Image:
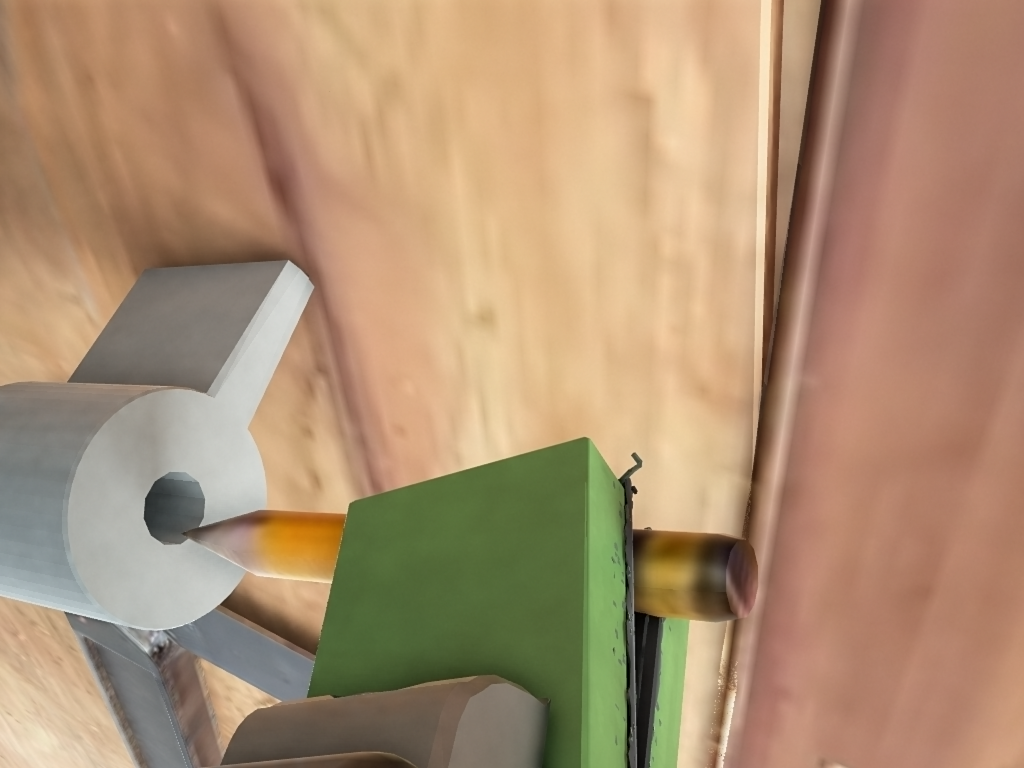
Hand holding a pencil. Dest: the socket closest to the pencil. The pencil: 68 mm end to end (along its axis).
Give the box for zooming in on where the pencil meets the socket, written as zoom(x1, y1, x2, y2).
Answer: zoom(40, 390, 370, 720)
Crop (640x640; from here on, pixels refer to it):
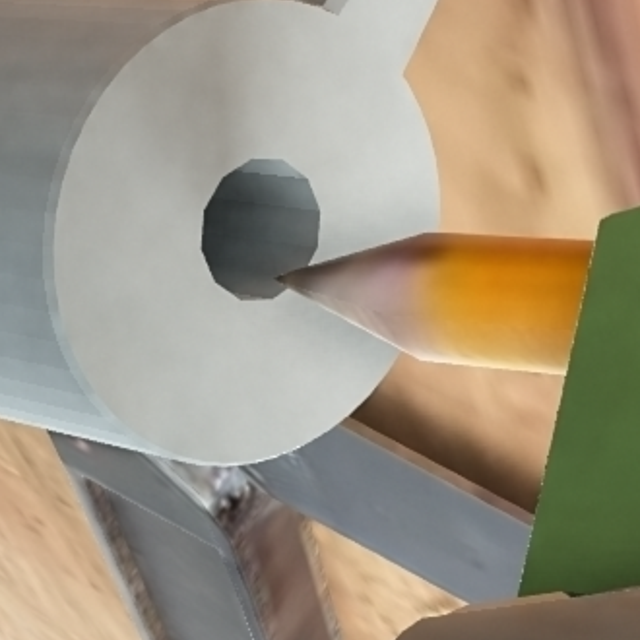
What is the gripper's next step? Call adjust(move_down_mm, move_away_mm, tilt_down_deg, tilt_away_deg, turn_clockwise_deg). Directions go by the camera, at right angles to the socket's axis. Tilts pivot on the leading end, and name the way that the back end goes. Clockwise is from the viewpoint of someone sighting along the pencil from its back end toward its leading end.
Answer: adjust(-2.8, 1.8, 3, -2, 0)
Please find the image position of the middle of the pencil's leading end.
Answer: (273, 278)
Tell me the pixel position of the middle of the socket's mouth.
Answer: (262, 229)
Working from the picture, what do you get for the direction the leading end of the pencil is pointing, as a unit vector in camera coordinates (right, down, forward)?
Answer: [-0.82, 0.02, 0.57]
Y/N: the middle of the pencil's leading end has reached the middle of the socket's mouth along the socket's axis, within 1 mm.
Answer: no
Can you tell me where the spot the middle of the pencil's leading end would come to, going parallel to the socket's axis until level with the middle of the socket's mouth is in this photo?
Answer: (228, 271)
